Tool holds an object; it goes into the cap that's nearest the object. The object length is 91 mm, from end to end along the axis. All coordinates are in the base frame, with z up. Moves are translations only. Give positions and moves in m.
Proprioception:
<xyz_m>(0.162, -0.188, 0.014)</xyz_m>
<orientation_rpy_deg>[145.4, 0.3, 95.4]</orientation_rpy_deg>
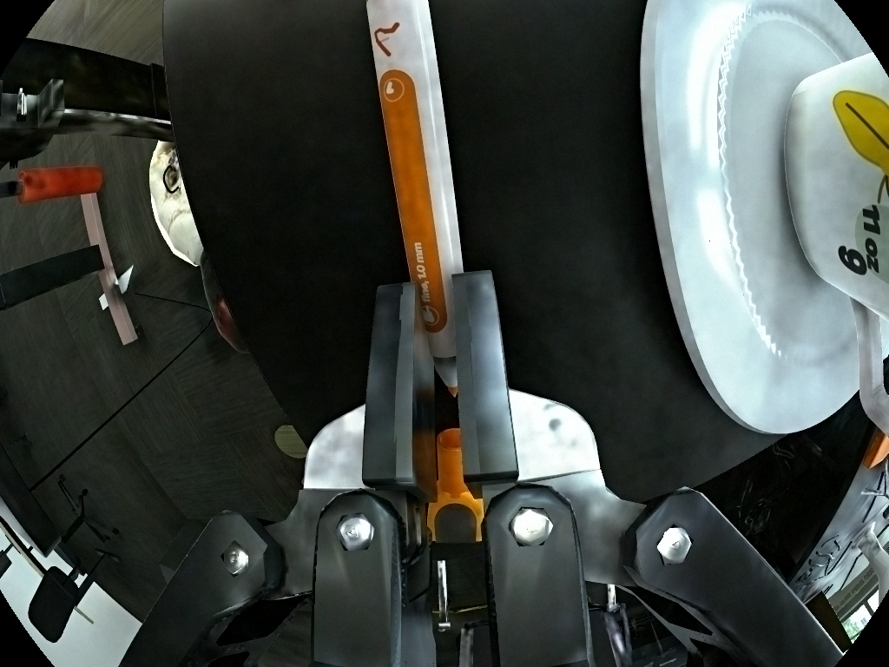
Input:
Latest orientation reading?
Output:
[145.4, 0.3, 95.4]
